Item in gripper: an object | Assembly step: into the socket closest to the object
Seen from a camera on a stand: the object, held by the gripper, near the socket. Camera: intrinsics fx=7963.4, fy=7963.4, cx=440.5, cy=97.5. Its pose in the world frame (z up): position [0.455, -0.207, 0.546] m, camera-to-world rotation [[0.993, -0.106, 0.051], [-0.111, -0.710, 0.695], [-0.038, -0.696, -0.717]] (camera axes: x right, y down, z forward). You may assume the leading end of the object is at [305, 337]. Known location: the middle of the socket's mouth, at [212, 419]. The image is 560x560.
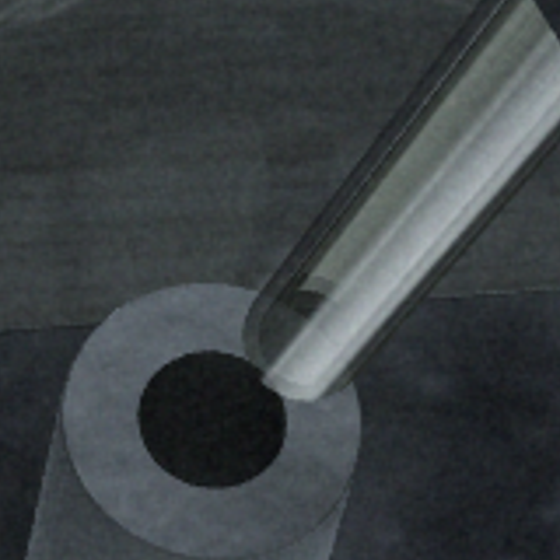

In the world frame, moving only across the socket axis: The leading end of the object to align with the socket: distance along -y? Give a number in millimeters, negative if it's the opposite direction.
3.0

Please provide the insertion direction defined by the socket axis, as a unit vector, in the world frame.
[-0.13, 0.33, -0.94]

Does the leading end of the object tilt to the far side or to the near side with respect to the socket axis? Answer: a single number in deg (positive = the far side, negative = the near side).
13.4

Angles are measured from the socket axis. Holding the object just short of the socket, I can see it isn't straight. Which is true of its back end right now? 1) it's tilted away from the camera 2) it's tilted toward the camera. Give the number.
2

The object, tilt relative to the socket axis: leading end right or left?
left

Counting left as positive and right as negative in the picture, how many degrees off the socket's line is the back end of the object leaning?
-4.7°

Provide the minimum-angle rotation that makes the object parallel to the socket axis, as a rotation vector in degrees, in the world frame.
[-14, 0, 2]

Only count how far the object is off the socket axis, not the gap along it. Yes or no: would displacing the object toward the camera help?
Yes

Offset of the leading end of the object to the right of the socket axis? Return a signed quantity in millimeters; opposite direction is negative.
5.5

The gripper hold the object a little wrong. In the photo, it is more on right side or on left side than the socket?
Right side

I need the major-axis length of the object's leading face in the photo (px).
128 px

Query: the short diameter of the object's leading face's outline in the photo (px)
124 px

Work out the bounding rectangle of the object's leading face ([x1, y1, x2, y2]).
[242, 275, 368, 400]

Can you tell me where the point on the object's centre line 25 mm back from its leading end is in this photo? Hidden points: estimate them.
[349, 283]

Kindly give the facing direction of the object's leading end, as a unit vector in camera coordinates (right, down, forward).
[-0.15, 0.20, 0.97]

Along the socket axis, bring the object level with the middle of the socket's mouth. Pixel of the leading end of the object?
[292, 382]

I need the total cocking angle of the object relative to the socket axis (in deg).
14.2 degrees
